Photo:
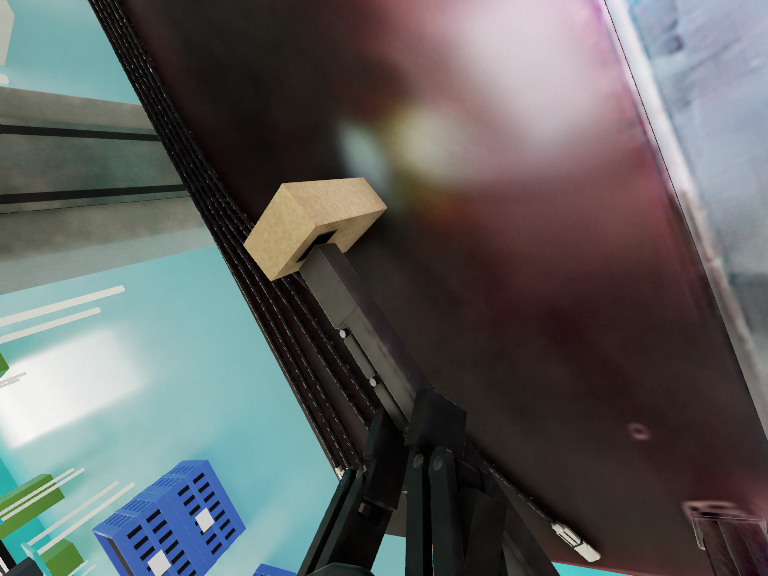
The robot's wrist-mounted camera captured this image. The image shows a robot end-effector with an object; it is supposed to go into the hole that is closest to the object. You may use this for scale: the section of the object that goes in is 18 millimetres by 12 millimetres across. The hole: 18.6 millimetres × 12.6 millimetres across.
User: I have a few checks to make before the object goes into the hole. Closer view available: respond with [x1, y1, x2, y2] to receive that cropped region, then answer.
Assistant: [220, 210, 440, 430]
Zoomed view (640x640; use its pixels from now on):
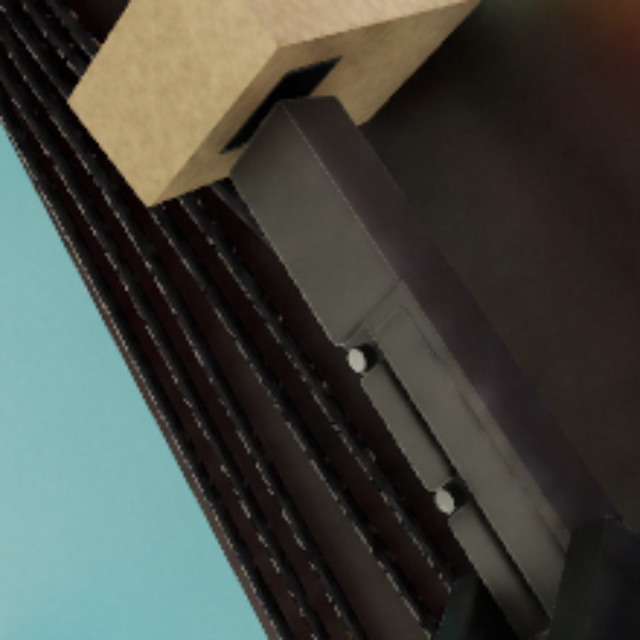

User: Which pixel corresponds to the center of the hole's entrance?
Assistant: (280, 105)

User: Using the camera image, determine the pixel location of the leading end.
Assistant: (279, 132)

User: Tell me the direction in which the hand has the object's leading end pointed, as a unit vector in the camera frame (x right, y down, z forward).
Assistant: [-0.55, -0.80, 0.25]

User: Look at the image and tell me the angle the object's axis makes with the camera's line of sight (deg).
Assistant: 65

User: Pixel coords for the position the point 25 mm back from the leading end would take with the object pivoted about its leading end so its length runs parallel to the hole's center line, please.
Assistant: (379, 261)

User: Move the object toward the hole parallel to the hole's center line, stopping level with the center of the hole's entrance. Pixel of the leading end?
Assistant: (266, 115)

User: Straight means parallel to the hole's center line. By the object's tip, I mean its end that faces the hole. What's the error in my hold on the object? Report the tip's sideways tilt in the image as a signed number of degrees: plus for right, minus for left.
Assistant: 4°

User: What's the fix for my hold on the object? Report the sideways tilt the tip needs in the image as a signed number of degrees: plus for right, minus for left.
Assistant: -4°

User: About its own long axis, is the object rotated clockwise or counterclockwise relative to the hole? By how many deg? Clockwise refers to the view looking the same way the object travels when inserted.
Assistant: 2° counterclockwise

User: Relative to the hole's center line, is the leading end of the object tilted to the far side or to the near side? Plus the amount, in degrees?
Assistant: 11° to the far side

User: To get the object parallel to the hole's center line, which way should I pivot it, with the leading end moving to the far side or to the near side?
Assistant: Near side
